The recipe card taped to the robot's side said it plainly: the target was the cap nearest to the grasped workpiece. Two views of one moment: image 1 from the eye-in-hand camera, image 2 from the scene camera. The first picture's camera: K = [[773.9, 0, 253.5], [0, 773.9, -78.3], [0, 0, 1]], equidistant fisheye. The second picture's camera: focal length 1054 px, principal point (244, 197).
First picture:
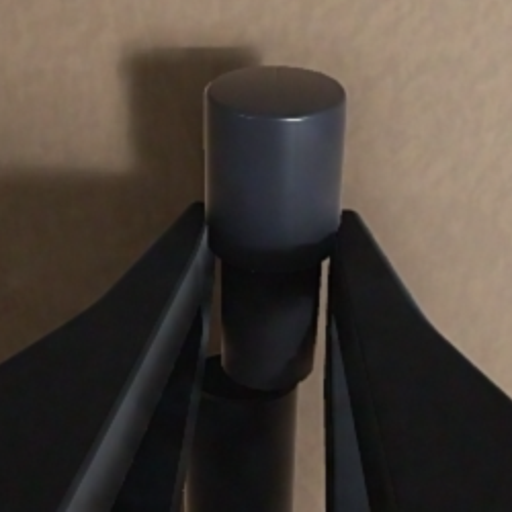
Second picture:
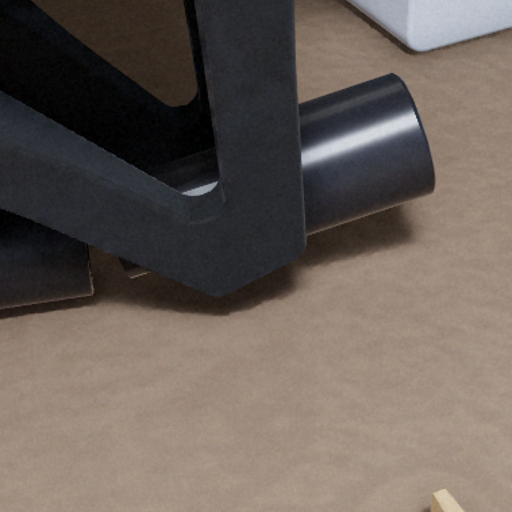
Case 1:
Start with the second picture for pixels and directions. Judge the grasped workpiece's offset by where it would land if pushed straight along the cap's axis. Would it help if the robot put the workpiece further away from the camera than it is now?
Yes

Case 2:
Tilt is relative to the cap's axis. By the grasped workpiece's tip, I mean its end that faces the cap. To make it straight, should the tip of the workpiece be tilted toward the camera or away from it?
The tip should be tilted 9° toward the camera.

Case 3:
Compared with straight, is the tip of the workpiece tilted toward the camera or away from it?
The tip is tilted 9° away from the camera.

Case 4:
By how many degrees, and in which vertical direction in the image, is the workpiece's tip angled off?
10° down

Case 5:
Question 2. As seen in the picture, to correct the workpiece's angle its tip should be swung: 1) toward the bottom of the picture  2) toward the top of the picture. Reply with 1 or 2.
2

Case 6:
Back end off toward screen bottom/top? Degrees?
Toward screen top, 10°
